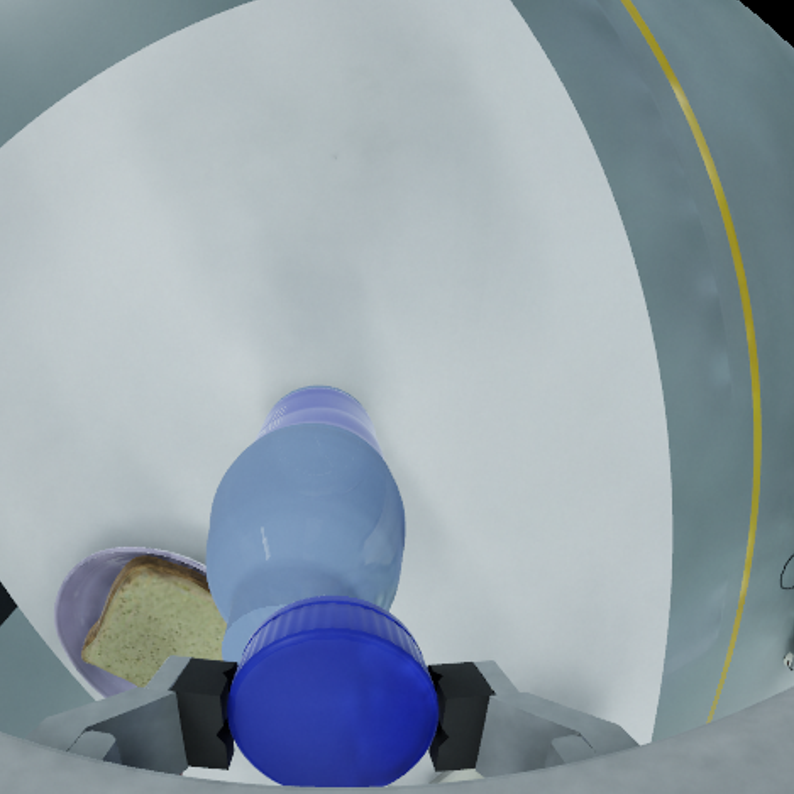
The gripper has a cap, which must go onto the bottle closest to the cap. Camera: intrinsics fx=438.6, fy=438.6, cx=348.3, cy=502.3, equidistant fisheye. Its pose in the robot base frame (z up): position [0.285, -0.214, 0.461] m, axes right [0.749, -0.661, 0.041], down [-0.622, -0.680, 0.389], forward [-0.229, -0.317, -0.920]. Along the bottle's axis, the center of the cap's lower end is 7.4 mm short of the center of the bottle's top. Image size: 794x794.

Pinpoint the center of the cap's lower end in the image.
(332, 680)
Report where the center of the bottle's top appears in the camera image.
(294, 662)
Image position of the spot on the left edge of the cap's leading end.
(240, 674)
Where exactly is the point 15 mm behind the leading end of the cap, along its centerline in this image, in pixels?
(332, 717)
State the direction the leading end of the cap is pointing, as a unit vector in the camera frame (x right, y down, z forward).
[-0.03, -0.10, 0.99]
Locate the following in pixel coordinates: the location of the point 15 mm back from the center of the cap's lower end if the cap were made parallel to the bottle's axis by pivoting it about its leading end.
(333, 733)
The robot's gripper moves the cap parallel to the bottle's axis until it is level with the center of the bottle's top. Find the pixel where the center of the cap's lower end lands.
(332, 658)
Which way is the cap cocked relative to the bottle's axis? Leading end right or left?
Right
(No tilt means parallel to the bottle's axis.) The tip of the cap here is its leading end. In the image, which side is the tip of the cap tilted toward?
Right
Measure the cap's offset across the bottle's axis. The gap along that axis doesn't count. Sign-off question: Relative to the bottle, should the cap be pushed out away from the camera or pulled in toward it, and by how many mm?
Out away from the camera, 2.1 mm
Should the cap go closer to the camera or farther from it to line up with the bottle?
Farther
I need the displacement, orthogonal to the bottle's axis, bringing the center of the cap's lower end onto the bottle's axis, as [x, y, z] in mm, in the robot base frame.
[-7.5, 4.7, 0.0]
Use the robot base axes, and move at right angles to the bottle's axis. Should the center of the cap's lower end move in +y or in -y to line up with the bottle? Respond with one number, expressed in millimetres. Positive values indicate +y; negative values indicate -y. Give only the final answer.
+4.7
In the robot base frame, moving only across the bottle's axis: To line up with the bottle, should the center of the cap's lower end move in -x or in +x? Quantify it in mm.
-x, 7.5 mm
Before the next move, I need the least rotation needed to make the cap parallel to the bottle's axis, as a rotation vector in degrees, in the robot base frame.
[13, -11, 0]
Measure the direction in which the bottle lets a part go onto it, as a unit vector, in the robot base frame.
[0.00, 0.00, -1.00]
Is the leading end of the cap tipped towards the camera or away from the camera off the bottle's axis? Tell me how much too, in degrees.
Away, 17°
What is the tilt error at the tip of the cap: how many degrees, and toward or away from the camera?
17° away from the camera
